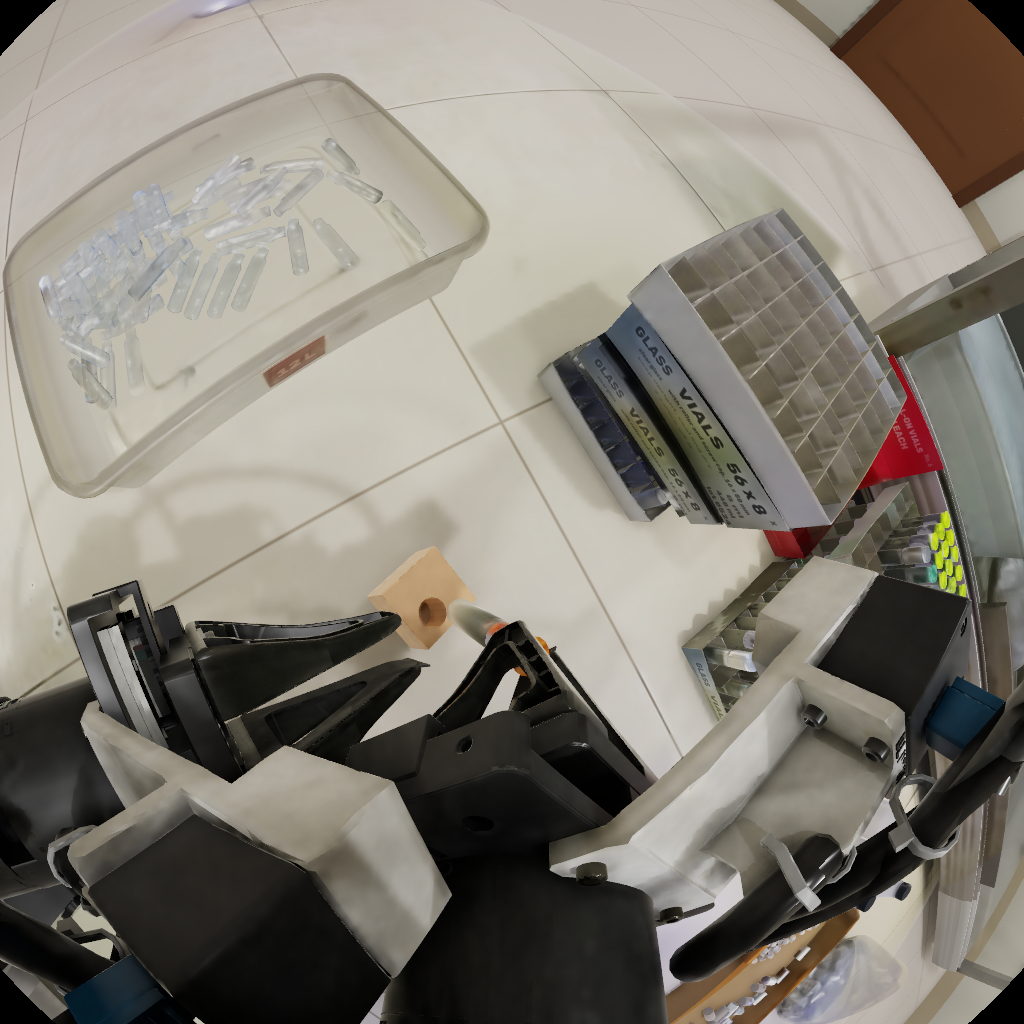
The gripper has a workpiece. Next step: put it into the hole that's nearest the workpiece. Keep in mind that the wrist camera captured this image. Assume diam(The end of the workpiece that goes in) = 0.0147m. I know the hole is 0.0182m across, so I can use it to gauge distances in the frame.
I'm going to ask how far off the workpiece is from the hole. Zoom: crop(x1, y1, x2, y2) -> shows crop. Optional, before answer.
crop(400, 540, 560, 700)
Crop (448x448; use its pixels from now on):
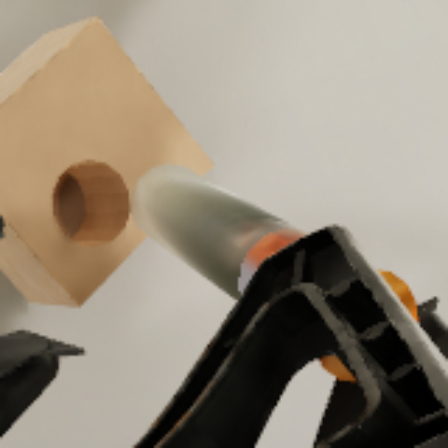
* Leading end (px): (165, 201)
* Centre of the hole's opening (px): (91, 203)
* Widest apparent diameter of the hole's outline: 86 px
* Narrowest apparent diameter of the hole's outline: 77 px
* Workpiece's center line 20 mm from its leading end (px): (203, 225)
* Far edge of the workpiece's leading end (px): (202, 200)
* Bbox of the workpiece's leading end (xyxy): [128, 163, 202, 238]
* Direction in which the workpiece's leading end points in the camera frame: [-0.43, -0.02, 0.90]
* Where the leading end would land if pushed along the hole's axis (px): (90, 205)
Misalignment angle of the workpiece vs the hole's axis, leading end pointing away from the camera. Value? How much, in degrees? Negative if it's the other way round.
10
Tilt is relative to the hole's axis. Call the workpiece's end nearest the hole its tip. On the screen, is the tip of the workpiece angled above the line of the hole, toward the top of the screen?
Yes
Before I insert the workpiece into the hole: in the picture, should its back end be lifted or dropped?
Lifted
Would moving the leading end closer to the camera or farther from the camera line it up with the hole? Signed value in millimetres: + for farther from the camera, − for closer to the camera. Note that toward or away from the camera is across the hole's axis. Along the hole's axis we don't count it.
0.2
